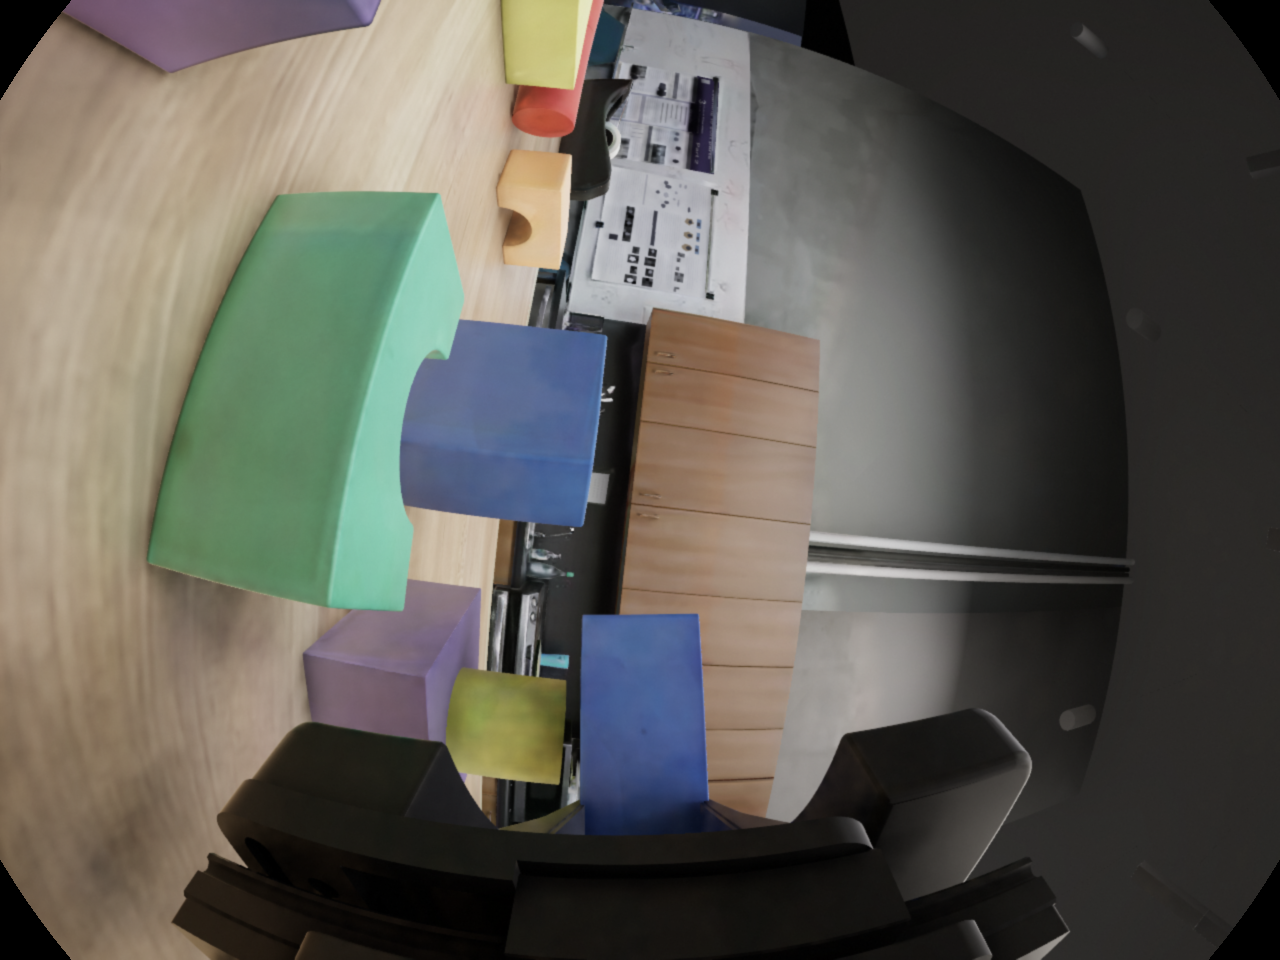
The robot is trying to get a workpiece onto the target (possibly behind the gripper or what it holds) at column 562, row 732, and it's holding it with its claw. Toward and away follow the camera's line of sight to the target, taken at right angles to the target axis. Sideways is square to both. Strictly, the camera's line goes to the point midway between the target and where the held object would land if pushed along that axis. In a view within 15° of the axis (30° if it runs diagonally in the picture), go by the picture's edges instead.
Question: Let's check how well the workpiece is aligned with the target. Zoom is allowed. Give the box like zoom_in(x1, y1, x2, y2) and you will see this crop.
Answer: zoom_in(470, 550, 810, 890)
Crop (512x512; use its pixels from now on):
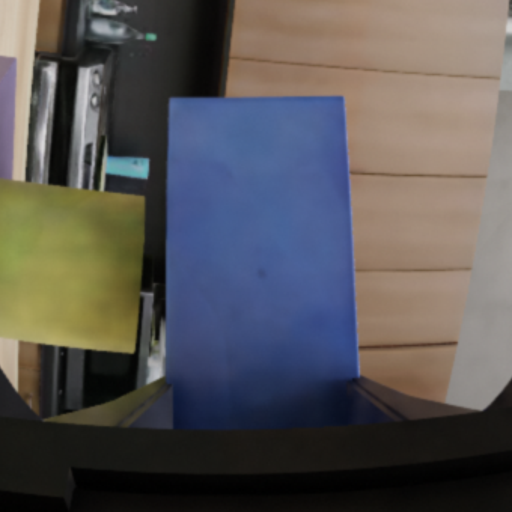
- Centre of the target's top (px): [140, 274]
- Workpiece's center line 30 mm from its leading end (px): [308, 284]
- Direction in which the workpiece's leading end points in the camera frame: [-1.00, 0.01, -0.01]
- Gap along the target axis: 10.2 mm
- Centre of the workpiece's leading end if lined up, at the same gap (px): [183, 277]
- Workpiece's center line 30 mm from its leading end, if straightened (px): [305, 291]
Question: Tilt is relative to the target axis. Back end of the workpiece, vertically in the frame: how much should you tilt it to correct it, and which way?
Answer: 3°, down
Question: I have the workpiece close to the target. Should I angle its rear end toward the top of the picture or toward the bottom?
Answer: Bottom
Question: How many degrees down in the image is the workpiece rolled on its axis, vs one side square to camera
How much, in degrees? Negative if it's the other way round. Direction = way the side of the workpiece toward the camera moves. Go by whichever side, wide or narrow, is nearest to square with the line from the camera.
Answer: -2
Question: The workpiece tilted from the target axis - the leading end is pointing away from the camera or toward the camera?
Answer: Away
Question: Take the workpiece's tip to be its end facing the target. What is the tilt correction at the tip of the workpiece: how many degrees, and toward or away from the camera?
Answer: 9° toward the camera
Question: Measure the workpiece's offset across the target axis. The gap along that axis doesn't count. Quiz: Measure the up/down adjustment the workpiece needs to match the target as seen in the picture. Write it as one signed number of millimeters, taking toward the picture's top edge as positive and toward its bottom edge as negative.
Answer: +2.1 mm
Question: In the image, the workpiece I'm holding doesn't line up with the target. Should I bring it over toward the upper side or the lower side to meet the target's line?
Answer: upper
